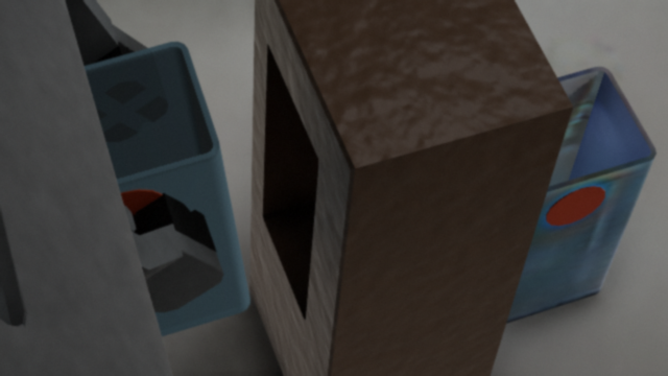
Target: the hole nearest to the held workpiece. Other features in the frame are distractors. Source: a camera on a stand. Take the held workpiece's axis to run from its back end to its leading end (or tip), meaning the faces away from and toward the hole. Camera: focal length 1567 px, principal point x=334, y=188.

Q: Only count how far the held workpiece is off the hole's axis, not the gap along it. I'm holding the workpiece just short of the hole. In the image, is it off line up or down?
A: up
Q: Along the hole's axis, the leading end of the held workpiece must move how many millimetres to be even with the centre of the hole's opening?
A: 14 mm
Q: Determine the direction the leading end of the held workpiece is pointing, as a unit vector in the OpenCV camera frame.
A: [0.95, -0.28, 0.12]
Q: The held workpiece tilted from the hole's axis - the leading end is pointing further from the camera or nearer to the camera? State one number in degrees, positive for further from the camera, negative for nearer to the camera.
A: -7
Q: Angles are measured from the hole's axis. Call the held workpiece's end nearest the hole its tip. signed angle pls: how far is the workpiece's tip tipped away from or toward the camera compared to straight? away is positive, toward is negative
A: -7°
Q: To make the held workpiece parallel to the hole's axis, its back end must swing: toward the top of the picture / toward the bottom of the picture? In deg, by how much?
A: 1° up
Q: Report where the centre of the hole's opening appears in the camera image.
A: x=287, y=191
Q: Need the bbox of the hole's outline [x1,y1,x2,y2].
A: [262, 43, 319, 323]
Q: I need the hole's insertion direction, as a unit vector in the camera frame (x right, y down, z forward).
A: [0.94, -0.27, 0.23]
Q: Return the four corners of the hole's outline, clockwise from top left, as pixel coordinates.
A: x=267, y=43, x=319, y=160, x=305, y=323, x=262, y=217
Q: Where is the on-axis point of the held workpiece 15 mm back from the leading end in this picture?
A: x=155, y=202
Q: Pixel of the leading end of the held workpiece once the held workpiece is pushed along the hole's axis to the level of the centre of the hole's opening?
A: x=280, y=166
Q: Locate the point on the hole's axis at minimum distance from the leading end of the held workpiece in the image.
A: x=228, y=208
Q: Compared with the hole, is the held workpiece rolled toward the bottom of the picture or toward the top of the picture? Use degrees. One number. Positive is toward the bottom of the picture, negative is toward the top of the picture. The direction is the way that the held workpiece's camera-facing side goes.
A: 0
